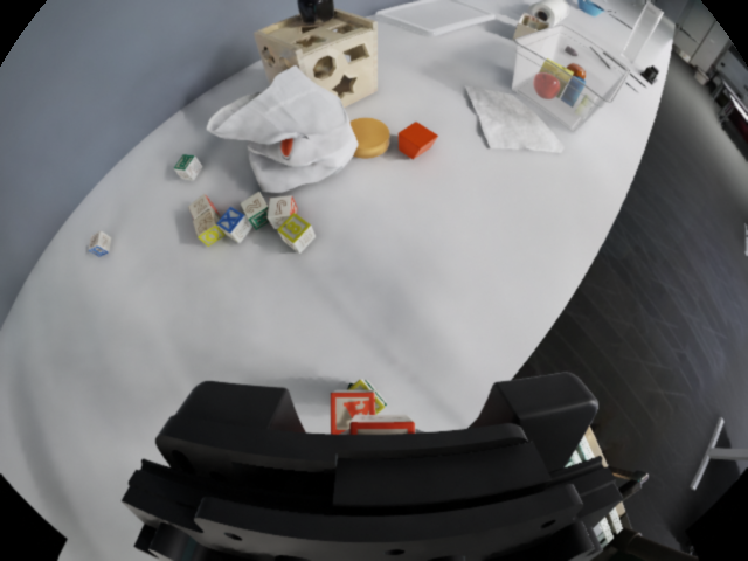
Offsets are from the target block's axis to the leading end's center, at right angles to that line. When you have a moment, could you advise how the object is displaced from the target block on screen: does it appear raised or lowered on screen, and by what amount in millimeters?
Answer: Lowered, 10.8 mm
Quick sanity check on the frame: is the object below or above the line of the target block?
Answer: Below
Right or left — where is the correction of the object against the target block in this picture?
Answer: Left
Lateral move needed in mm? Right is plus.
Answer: -18.3 mm
